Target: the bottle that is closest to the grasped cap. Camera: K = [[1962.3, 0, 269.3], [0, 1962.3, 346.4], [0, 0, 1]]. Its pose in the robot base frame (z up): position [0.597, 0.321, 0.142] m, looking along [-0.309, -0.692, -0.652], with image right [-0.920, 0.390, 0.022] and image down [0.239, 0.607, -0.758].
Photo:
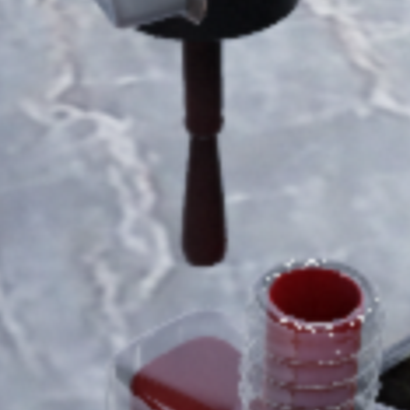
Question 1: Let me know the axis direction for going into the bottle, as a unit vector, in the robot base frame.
[0.00, 0.00, -1.00]

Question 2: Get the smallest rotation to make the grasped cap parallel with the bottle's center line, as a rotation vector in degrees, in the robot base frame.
[-2, 0, 0]

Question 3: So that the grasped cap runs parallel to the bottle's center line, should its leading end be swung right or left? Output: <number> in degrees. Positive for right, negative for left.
-1

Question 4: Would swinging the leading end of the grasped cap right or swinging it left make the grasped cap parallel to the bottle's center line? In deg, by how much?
Left, 1°

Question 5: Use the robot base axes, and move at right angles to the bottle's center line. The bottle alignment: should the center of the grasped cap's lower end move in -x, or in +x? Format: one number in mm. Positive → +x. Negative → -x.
-7.0

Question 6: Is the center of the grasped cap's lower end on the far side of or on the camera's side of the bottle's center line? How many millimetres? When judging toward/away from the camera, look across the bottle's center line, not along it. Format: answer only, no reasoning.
Far side, 3.8 mm

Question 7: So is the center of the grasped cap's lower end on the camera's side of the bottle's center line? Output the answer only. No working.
No

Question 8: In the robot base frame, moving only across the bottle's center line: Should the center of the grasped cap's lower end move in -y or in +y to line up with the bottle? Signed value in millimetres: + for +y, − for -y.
7.2

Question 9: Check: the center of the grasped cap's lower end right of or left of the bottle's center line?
Left

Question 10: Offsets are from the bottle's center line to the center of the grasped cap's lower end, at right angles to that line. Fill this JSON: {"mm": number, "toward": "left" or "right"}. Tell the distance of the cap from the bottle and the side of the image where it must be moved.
{"mm": 9.3, "toward": "right"}
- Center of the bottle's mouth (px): [315, 294]
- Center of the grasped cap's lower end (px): [203, 259]
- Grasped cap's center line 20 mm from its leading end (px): [199, 49]
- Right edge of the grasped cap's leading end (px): [227, 259]
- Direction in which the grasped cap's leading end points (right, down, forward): [-0.01, 0.78, 0.62]

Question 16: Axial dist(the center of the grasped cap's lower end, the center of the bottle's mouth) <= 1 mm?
Yes
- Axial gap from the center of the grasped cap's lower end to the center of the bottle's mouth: 0.4 mm
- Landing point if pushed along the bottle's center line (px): [203, 262]
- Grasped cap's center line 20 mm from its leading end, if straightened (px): [204, 54]
